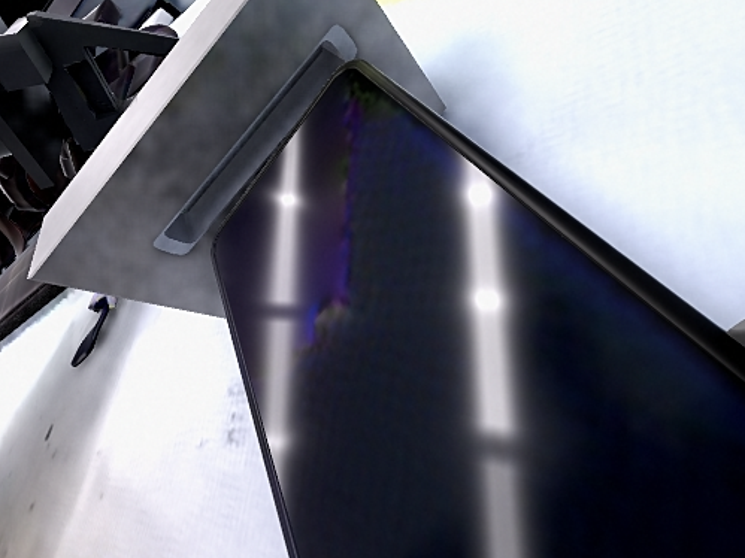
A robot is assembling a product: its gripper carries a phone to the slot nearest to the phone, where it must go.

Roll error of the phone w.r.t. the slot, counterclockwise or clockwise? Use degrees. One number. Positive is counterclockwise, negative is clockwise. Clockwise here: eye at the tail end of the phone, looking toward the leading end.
6

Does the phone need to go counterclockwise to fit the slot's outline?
No

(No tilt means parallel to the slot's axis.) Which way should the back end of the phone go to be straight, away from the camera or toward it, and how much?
Toward the camera, 4 degrees.

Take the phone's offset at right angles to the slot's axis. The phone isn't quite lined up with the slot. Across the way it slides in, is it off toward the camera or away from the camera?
away
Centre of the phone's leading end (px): (281, 159)
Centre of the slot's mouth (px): (253, 150)
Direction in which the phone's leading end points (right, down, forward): [-0.47, -0.63, 0.62]
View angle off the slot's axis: 29°
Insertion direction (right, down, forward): [-0.48, -0.57, 0.67]
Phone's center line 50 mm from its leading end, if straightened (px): (349, 263)
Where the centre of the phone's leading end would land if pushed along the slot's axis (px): (277, 153)
